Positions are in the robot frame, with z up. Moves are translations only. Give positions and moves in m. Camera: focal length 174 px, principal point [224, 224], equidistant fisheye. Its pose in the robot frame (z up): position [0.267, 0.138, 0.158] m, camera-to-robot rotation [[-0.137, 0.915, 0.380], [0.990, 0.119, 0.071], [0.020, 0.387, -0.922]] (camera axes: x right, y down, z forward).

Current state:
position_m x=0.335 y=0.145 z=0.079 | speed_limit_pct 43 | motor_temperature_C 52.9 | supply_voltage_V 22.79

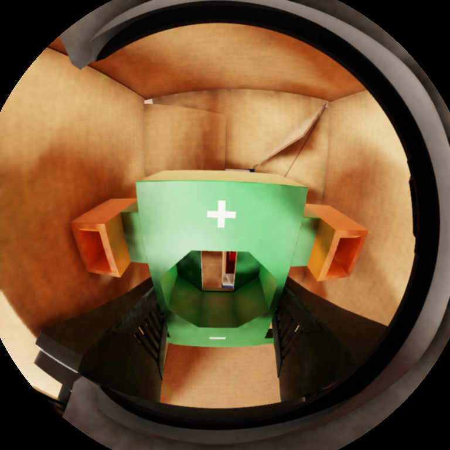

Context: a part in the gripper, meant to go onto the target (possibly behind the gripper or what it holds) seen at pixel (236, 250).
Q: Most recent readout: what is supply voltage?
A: 22.79 V
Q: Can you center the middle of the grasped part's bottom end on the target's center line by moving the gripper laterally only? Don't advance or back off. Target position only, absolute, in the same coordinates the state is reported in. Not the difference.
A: x=0.337 y=0.157 z=0.079
